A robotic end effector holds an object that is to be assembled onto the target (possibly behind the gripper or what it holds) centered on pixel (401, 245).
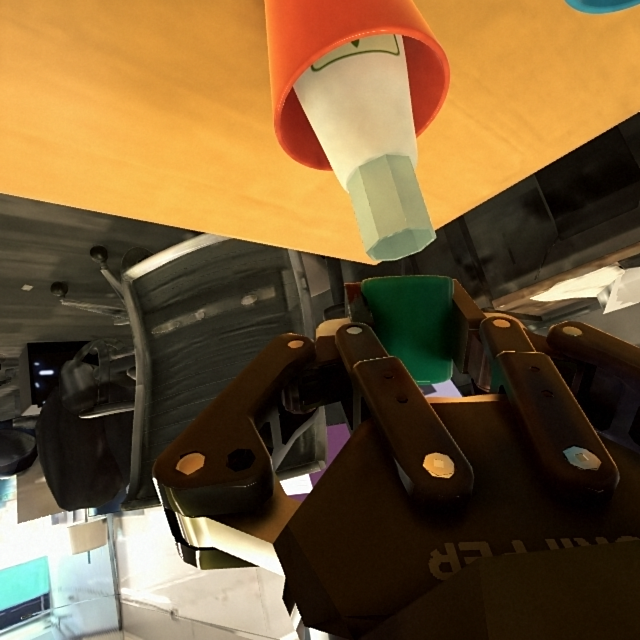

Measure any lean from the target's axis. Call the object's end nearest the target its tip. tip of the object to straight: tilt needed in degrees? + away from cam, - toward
+14°
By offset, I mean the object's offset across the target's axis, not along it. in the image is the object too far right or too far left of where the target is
too far left
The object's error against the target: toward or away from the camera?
Toward
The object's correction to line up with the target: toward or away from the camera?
Away
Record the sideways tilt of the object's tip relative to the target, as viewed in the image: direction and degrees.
Right, 16°
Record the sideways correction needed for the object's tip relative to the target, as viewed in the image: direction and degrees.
Left, 16°
